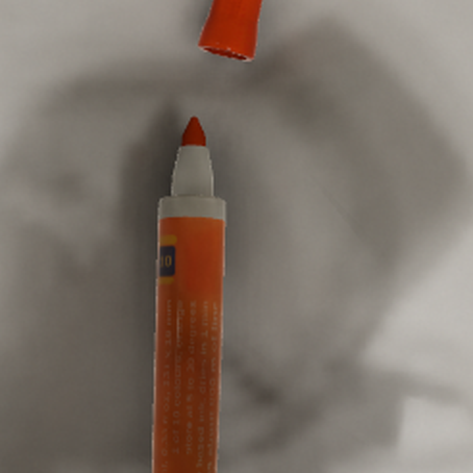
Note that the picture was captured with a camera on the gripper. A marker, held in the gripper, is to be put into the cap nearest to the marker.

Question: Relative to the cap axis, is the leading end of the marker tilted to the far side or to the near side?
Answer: Far side

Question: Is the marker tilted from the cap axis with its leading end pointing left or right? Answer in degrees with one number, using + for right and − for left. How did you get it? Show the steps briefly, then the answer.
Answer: Leading end at [194, 115]
50 mm back along its center line: [189, 315]
If it were straight, that would be at [149, 304]
The difference has a component of 40.4 px right
At about 3.97 px/mm, that's 40.4 / 3.97 = 10.2 mm
Its rear end leans asin(10.2 / 50) = 12° that way, so its leading end points left
So: -12
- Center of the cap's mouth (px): [225, 53]
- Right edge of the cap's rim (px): [246, 58]
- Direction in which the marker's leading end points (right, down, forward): [0.03, -1.00, 0.04]
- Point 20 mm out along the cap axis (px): [207, 129]
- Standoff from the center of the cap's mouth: 17.6 mm
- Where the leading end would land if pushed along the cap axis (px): [210, 48]
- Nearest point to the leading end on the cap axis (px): [209, 119]
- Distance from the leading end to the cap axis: 4.7 mm
